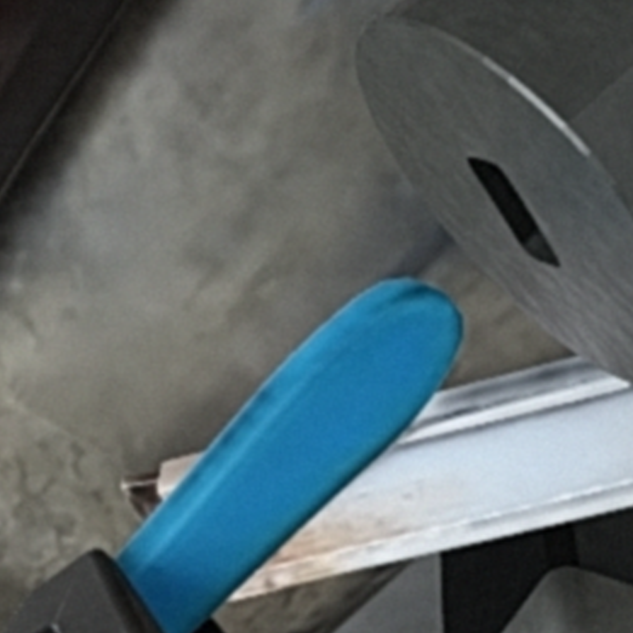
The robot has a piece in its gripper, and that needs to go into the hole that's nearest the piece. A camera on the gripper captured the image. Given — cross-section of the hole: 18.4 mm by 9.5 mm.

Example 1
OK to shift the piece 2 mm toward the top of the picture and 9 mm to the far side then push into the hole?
No. That move goes the wrong way. Tilt the piece's back end 5 deg toward the top of the picture, pivoting on its leading end. Shift the piece 2 mm toward the top of the picture and 9 mm to the near side. Then slide it straight in.

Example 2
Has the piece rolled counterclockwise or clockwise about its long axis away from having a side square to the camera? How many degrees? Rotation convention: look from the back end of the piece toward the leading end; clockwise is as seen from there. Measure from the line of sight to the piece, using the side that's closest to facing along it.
Clockwise, 28 deg
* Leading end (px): (441, 294)
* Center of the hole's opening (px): (514, 212)
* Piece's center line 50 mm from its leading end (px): (192, 559)
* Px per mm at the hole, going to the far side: 2.4
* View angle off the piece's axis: 77 deg
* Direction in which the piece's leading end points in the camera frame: [0.69, -0.73, 0.02]
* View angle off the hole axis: 71 deg

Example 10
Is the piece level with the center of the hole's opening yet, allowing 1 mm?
No
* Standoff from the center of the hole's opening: 13 mm
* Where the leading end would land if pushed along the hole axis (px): (508, 234)
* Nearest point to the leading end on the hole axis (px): (444, 274)
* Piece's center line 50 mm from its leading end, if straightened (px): (170, 536)
